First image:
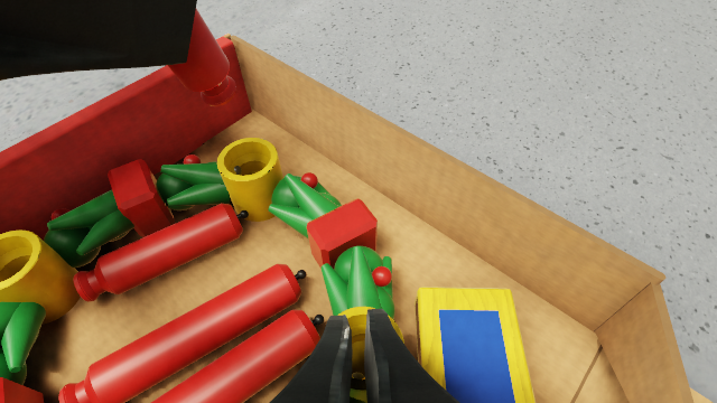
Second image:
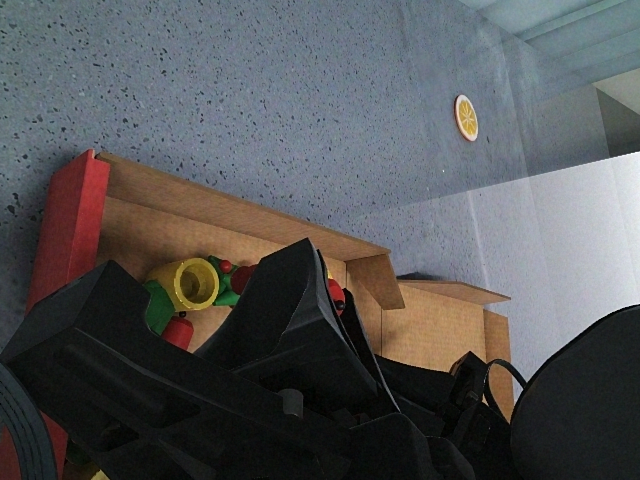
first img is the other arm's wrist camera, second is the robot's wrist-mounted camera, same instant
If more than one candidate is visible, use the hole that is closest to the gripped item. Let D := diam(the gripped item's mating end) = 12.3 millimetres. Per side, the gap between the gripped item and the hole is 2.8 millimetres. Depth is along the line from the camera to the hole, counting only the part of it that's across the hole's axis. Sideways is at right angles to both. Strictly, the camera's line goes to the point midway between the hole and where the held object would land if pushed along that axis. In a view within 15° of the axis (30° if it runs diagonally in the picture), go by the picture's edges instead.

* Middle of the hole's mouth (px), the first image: (247, 157)
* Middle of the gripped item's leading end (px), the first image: (221, 93)
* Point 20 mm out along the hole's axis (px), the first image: (234, 119)
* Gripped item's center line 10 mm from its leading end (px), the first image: (206, 72)
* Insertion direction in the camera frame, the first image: [0.02, 0.61, 0.79]
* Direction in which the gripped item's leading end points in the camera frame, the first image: [0.19, 0.45, 0.87]
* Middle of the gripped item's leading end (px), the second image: (241, 280)
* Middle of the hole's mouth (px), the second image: (197, 283)
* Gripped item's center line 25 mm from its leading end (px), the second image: (279, 289)
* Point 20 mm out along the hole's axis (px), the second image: (224, 279)
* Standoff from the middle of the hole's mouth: 32.2 mm
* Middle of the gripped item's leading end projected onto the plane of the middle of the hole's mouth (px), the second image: (197, 287)
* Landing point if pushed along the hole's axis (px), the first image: (243, 160)

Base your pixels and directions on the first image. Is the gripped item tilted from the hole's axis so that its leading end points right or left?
Right

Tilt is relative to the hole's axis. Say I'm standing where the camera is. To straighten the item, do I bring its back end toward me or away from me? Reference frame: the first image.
Away

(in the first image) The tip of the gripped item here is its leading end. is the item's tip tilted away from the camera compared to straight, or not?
yes

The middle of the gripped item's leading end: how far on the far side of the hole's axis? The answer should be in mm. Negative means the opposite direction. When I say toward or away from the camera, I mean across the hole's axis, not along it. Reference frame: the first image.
-0.5
